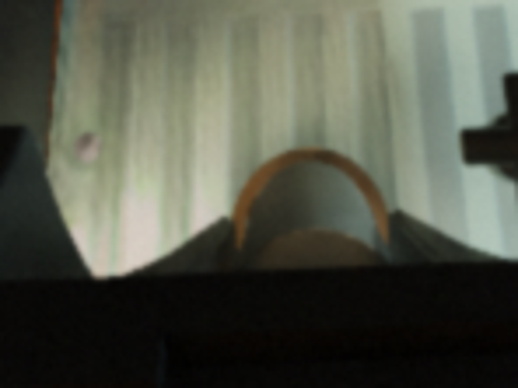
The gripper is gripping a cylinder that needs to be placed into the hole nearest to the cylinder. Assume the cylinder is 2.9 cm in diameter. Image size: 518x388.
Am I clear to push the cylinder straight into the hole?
No. Swing the cylinder's tail end 7° up in the image, pivoting on its leading end. Shift the cylinder 2.5 mm down in the image. Then push it straight in.
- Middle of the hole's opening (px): [310, 236]
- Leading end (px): [310, 226]
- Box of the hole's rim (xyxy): [244, 163, 375, 313]
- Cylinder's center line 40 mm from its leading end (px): [312, 264]
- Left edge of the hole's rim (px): [243, 236]
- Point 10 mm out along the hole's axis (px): [309, 239]
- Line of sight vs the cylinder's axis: 10°

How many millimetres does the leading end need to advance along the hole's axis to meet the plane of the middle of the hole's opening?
Unclear when looking along the axis: about 0 to 15 mm. A side view would settle it.
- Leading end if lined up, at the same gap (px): [310, 237]
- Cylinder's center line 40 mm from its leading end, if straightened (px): [307, 235]
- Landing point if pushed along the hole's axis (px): [310, 225]
